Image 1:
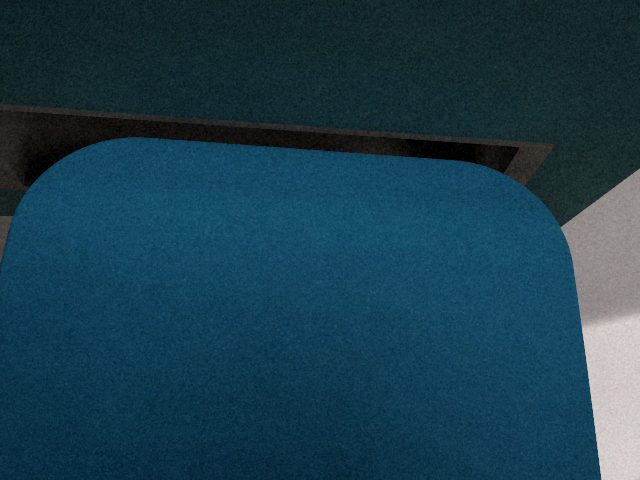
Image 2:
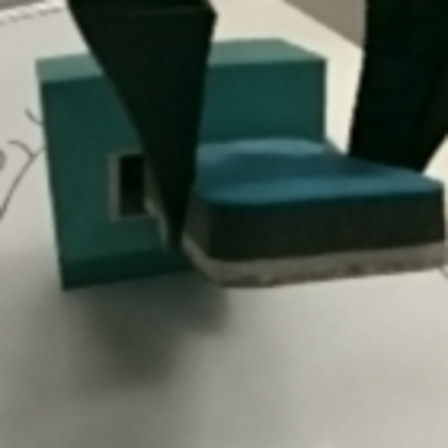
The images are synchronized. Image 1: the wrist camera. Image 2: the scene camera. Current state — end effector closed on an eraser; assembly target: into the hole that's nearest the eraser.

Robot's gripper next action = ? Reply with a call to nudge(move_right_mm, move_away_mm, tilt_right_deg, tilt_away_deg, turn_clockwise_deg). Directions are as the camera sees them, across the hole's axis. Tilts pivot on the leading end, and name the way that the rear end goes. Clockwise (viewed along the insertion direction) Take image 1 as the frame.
nudge(-4.8, 2.3, 0, 9, 0)
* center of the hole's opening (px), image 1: [253, 169]
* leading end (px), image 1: [298, 188]
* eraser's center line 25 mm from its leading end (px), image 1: [285, 434]
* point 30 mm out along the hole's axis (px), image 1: [232, 462]
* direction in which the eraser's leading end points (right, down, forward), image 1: [0.03, -0.90, 0.44]
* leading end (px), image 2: [220, 170]
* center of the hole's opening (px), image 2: [203, 176]
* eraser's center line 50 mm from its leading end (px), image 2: [264, 192]
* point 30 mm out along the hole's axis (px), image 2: [226, 205]
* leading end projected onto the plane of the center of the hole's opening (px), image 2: [218, 168]
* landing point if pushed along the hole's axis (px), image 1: [299, 164]
